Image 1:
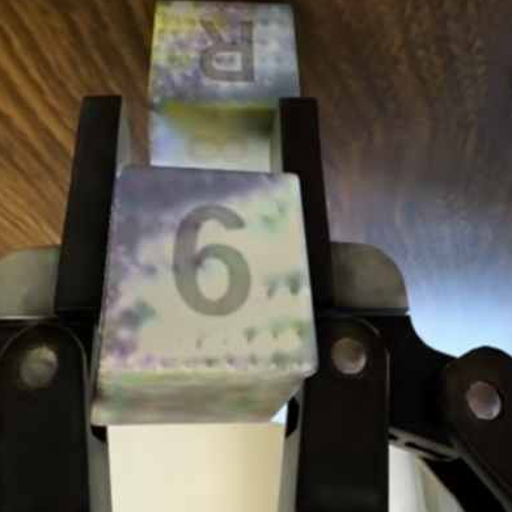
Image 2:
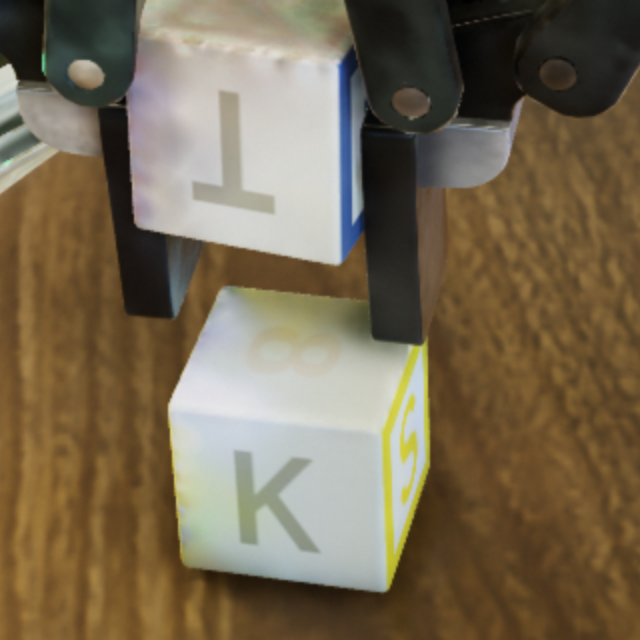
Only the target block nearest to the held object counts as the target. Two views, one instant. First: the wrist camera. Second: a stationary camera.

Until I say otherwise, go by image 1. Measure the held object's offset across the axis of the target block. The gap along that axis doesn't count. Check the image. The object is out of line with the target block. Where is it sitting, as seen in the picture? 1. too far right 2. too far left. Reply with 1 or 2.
2

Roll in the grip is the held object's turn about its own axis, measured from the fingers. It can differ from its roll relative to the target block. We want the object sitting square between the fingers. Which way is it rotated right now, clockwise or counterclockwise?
Right now it's rotated clockwise, by 8.7°.

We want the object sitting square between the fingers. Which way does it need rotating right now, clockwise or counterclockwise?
It needs rotating counterclockwise, by 8.7°.

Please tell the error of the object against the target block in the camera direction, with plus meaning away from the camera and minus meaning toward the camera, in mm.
-10.5 mm

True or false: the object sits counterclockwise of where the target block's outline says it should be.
False.

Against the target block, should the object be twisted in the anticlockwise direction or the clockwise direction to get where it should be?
anticlockwise
